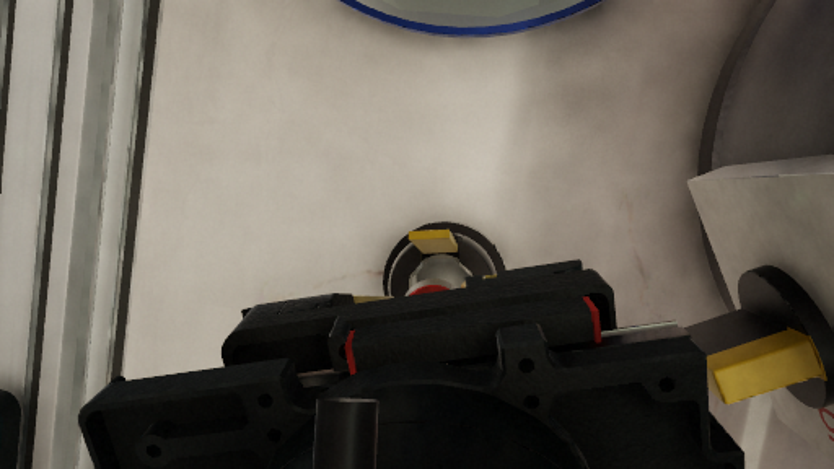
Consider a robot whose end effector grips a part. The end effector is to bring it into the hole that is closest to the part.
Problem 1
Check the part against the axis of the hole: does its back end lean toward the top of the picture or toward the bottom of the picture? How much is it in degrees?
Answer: Unclear from this view: somewhere between 5.0 degrees up and 28.0 degrees down. I'd look again from closer, or from another side.
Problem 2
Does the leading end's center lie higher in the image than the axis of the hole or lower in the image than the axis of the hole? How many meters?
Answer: 0.000 m
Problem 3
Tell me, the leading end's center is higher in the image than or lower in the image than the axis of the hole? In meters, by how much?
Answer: 0.000 m
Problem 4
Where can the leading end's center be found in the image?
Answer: (433, 309)
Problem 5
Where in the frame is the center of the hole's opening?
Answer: (441, 294)
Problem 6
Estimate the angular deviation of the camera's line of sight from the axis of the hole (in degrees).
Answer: 11.9 degrees
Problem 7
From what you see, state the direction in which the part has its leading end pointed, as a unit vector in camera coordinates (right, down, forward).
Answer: [0.05, -0.22, 0.97]
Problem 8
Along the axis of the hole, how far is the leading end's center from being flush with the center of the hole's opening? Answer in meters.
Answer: Can't tell exactly from nearly end-on: probably 0.021 to 0.044 m. A look from the side would help.
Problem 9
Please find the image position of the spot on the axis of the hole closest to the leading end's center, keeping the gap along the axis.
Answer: (434, 309)
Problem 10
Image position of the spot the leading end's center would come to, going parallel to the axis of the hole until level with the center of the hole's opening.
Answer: (441, 293)
